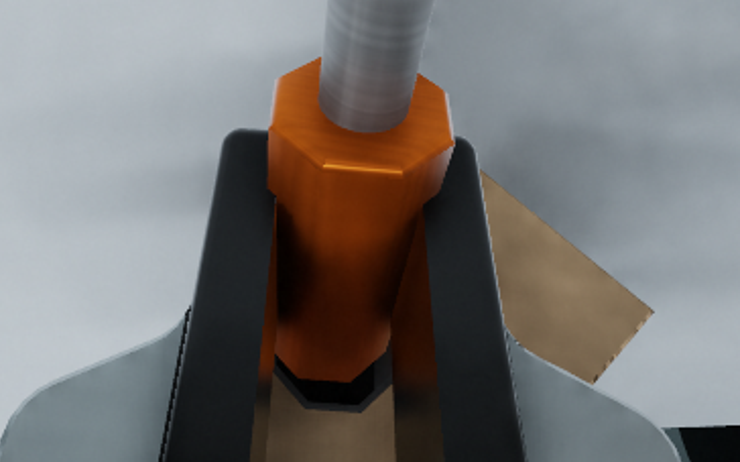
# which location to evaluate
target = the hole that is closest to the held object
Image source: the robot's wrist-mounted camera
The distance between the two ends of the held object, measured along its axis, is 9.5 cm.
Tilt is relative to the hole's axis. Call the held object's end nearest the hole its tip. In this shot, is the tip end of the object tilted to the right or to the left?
It's tilted to the right.

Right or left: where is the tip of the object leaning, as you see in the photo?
right

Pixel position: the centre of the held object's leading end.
(325, 328)

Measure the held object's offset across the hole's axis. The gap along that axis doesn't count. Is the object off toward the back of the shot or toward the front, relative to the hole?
Toward the front

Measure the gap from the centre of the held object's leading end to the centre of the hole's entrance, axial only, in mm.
9.9 mm

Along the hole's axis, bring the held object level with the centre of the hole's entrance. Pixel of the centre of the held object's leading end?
(319, 354)

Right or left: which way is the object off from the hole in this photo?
It's off to the left.

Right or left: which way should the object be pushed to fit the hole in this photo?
It should be pushed to the right.

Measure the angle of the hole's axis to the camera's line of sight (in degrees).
22°

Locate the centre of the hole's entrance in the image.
(335, 345)

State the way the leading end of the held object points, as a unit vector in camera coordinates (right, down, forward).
[-0.08, 0.64, 0.76]

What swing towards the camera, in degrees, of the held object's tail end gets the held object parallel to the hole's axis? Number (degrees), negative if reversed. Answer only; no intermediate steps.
+6

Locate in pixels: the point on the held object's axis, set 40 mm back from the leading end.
(363, 101)

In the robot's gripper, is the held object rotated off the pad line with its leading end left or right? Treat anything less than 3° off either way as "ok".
ok
